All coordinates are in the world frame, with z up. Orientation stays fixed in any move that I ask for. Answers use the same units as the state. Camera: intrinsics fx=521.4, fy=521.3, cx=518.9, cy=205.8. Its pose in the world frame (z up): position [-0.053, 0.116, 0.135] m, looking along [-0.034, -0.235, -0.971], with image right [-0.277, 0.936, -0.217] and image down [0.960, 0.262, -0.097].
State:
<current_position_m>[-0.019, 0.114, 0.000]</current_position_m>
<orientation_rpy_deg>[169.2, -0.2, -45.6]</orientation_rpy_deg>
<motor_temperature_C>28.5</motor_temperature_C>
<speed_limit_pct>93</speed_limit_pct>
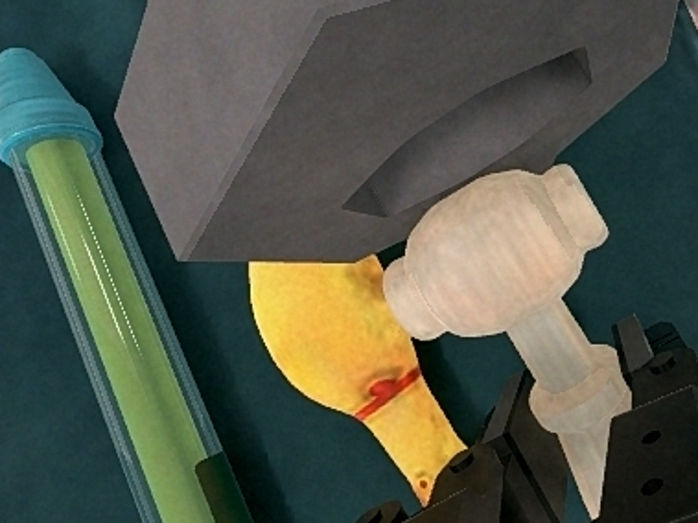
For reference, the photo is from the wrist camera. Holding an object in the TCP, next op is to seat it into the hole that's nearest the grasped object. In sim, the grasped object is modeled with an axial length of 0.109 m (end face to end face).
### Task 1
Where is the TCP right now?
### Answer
[-0.019, 0.114, 0.000]
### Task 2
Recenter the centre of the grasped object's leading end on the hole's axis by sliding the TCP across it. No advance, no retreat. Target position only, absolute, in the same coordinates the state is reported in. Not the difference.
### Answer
[-0.027, 0.121, 0.011]
